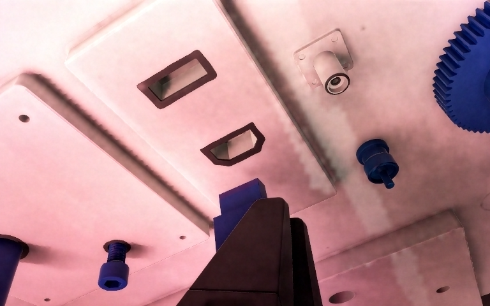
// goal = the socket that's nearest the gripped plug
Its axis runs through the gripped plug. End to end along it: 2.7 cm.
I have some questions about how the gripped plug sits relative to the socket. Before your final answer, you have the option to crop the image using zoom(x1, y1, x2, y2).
zoom(130, 90, 280, 240)
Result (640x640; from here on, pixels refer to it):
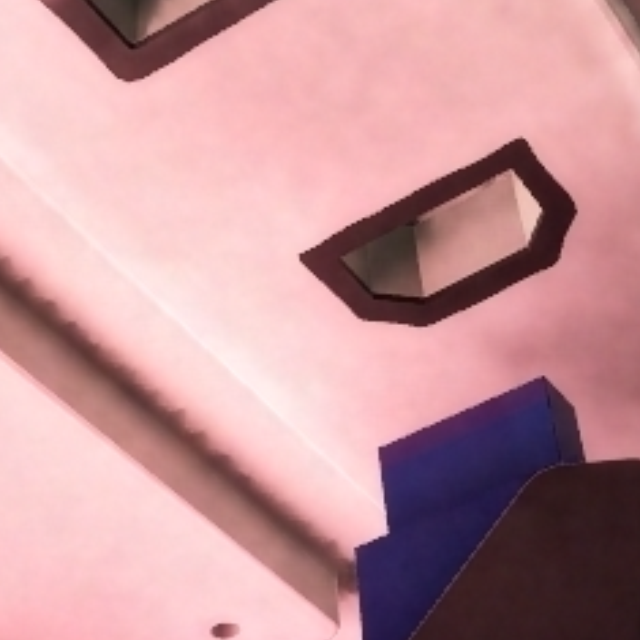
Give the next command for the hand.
Swing the gripped plug's back end 5° toward the camera, pivoting on its leading end. Move the gripped plug 8.3 mm toward the camera. Then slide it straight in.
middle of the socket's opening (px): (450, 247)
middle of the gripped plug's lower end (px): (481, 433)
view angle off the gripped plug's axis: 55°
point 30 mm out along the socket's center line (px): (495, 504)
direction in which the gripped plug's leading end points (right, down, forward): [-0.13, -0.75, 0.65]
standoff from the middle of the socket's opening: 15.6 mm
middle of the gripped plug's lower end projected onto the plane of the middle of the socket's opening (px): (459, 310)
